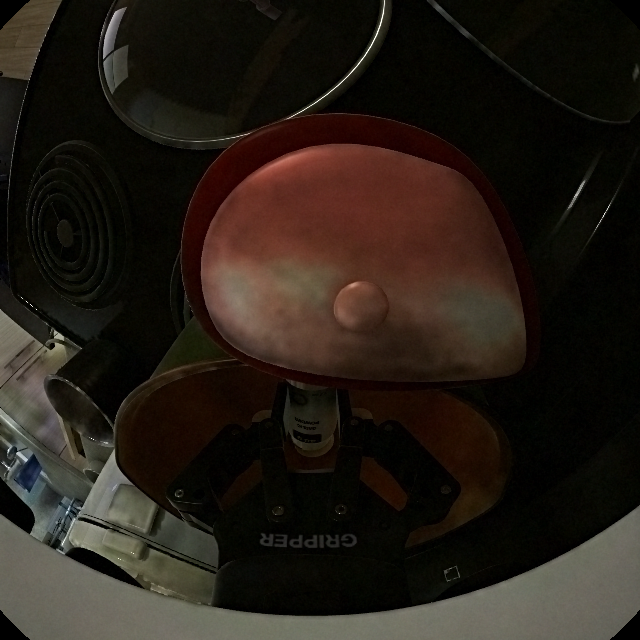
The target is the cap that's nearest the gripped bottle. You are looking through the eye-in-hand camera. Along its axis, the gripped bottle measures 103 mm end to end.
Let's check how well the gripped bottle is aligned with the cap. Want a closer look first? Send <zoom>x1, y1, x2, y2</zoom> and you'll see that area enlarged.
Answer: <zoom>210, 320, 370, 480</zoom>
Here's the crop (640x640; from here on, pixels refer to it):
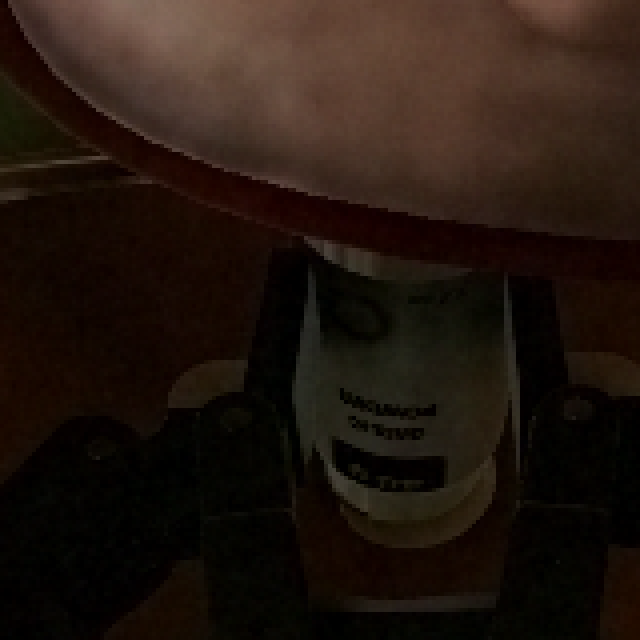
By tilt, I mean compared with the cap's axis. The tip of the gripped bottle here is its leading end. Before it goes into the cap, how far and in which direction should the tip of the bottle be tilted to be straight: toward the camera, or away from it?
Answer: 11° toward the camera
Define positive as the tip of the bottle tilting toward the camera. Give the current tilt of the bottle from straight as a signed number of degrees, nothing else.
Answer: -11
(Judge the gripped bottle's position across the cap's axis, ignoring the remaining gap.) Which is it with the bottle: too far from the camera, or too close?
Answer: Too close to the camera, 5 mm.
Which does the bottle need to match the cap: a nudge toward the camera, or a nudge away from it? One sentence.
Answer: It needs a nudge away from the camera.
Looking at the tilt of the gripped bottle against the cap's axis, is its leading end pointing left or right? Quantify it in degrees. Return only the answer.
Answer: 8° left
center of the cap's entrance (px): [408, 453]
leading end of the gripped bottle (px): [404, 453]
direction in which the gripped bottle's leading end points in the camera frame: [-0.03, 0.78, 0.62]
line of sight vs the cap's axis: 40°
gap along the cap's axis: 7 mm
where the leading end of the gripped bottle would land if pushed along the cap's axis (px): [409, 470]
